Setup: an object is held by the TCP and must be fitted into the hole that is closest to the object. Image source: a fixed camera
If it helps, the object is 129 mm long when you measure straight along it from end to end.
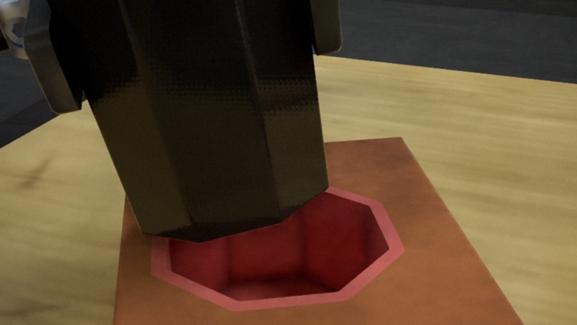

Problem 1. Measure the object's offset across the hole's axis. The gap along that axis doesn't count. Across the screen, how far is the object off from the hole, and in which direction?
10.4 mm to the left
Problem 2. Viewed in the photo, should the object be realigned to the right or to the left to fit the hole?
Right
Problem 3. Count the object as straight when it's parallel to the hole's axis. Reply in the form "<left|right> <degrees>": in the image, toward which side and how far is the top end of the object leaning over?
left 10
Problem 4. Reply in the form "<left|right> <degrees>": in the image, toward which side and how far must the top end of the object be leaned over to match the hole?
right 10
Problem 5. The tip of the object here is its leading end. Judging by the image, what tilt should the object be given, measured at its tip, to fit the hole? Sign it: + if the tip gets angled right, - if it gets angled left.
-10°
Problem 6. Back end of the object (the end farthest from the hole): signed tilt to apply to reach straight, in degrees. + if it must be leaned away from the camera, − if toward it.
-6°
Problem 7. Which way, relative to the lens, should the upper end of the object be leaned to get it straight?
Toward the lens
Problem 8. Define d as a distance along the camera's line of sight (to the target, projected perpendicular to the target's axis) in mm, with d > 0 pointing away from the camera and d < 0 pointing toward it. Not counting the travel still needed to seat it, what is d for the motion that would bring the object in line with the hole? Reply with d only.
-7.4
